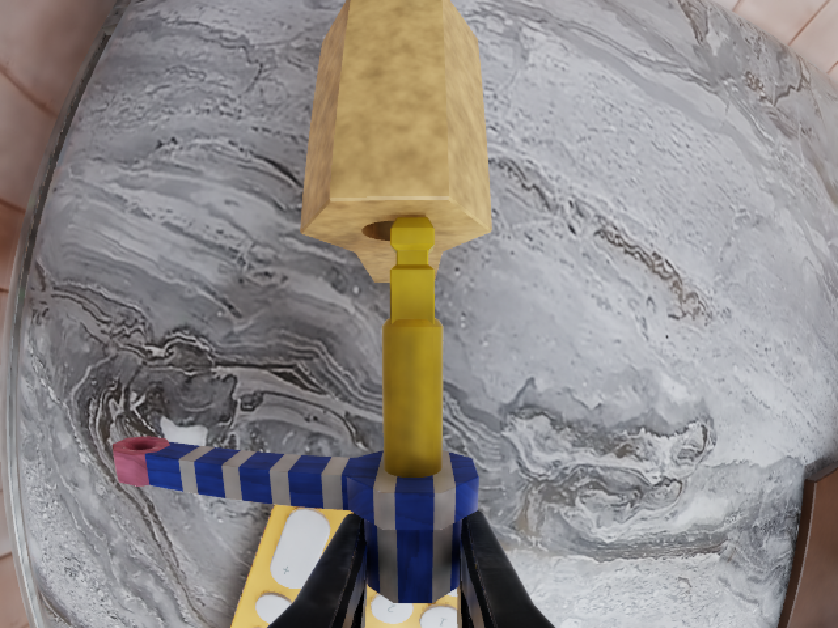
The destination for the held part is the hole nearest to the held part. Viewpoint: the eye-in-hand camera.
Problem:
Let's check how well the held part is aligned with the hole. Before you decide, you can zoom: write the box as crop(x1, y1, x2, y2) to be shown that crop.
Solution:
crop(290, 180, 580, 470)
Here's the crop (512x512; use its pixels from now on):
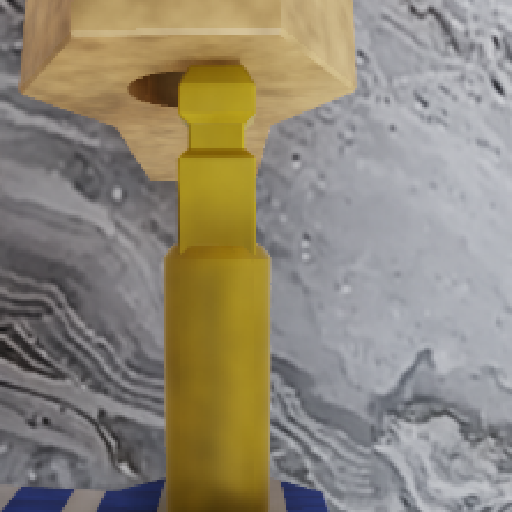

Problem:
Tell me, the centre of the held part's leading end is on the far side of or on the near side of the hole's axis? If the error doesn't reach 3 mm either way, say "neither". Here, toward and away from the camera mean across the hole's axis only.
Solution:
Near side

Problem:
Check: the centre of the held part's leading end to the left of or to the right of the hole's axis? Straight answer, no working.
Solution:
Right
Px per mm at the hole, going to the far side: 2.4
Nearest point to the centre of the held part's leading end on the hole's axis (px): (185, 97)

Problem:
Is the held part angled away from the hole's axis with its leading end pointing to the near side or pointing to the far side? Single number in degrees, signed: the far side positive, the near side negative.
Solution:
-7.0

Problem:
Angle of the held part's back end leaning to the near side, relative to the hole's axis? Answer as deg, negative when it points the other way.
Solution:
-7.0
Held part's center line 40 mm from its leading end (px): (217, 422)
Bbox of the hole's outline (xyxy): [127, 71, 243, 107]
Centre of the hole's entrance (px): (185, 90)
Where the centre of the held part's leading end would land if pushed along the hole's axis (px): (217, 62)
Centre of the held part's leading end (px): (217, 69)
